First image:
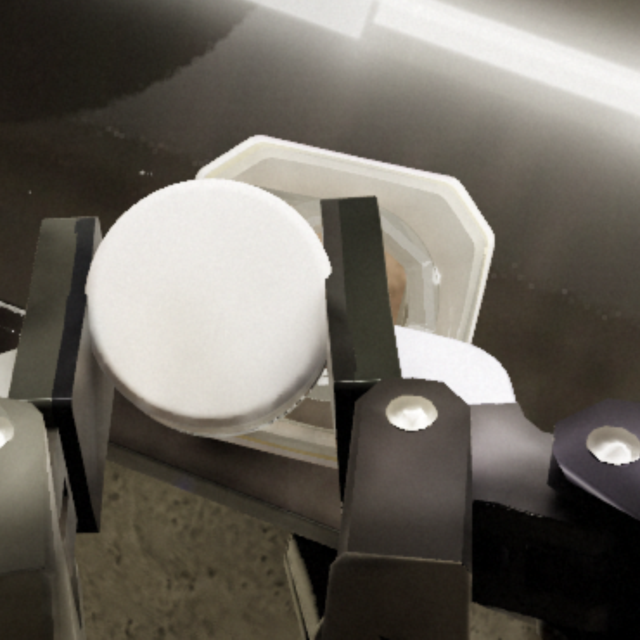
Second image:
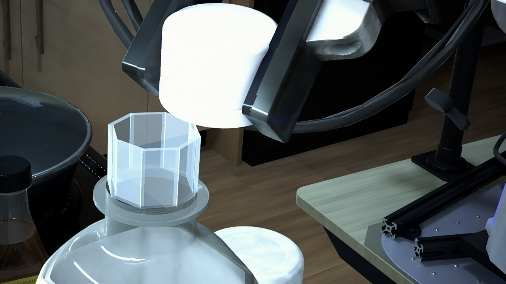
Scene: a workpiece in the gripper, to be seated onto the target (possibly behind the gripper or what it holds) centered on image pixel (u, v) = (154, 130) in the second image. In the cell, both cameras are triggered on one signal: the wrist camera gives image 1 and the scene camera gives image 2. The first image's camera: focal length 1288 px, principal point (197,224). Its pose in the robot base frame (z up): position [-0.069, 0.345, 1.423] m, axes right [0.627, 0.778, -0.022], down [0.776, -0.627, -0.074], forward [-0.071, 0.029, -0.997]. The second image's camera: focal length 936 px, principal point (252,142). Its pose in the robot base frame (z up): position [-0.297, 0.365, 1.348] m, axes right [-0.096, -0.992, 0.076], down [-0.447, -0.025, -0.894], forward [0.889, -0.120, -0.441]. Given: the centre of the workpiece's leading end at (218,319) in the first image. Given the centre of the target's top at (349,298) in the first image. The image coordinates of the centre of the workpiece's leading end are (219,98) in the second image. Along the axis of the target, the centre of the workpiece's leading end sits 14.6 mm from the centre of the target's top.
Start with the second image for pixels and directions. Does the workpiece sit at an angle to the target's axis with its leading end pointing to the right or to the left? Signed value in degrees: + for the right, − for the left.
0
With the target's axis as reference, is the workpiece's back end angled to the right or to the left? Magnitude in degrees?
0°
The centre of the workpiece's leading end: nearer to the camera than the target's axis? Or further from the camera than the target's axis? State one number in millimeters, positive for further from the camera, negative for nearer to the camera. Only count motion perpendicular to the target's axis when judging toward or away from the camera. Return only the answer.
-8.7
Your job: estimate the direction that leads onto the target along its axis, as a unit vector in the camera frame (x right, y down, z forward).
[-0.08, 0.89, 0.44]
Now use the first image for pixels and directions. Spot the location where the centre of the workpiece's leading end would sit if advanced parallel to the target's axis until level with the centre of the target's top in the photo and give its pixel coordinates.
(219,319)
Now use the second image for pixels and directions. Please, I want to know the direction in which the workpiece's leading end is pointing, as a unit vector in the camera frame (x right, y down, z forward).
[-0.08, 0.84, 0.53]
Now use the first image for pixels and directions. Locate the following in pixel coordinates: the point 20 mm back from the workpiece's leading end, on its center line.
(208,304)
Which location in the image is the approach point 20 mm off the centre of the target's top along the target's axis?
(364,296)
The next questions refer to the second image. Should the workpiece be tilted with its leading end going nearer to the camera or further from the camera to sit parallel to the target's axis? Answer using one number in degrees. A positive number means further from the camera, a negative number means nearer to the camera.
-6
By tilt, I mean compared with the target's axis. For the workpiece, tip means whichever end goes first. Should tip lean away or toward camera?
toward
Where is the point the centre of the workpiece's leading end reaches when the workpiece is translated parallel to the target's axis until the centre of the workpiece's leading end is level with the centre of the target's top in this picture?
(215,147)
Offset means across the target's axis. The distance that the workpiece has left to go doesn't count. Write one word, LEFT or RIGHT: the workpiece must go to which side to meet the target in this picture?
LEFT
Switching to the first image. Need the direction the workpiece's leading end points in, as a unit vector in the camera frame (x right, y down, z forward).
[0.08, 0.16, 0.98]
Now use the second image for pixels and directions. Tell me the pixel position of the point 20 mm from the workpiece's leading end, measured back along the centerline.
(223,30)
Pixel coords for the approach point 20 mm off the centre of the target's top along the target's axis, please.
(156,63)
